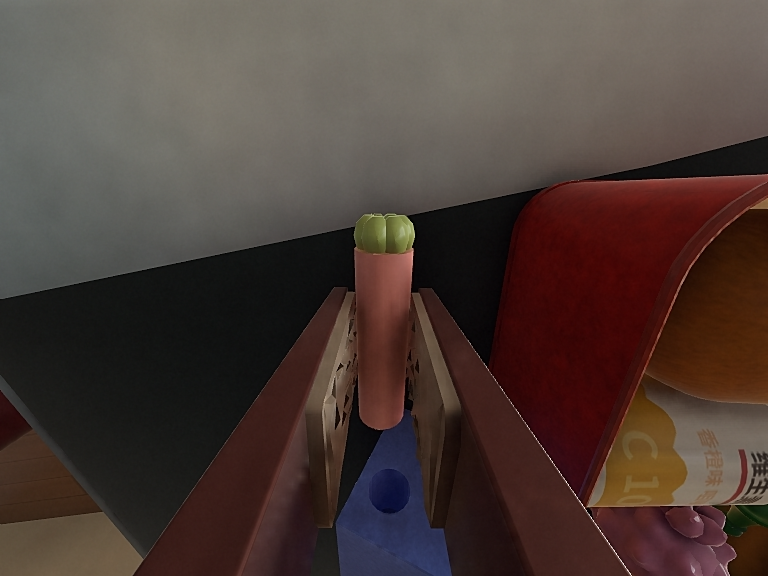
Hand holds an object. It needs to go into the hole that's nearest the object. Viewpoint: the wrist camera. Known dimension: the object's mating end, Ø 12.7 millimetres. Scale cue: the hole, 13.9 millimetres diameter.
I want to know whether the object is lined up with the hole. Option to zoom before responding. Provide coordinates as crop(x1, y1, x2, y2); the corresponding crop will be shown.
crop(260, 250, 580, 570)
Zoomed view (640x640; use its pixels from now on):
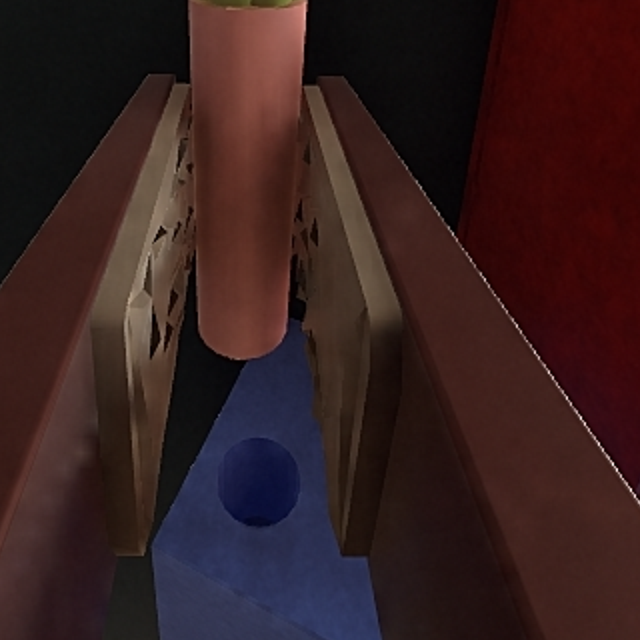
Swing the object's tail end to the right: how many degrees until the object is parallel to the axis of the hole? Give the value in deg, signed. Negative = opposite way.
-1
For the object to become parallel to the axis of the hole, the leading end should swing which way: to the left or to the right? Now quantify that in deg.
1 degree right
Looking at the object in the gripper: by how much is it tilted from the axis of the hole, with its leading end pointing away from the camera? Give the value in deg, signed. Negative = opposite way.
0
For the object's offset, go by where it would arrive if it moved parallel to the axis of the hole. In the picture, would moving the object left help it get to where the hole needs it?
No
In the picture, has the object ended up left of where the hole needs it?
Yes
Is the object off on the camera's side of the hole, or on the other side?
the camera's side
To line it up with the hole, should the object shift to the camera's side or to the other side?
the other side
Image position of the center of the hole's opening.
(258, 479)
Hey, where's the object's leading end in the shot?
(242, 330)
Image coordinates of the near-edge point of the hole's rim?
(258, 527)
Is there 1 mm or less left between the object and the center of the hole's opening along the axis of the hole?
No
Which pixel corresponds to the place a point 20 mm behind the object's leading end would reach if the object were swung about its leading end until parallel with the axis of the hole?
(242, 211)
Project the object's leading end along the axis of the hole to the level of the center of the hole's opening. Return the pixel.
(242, 487)
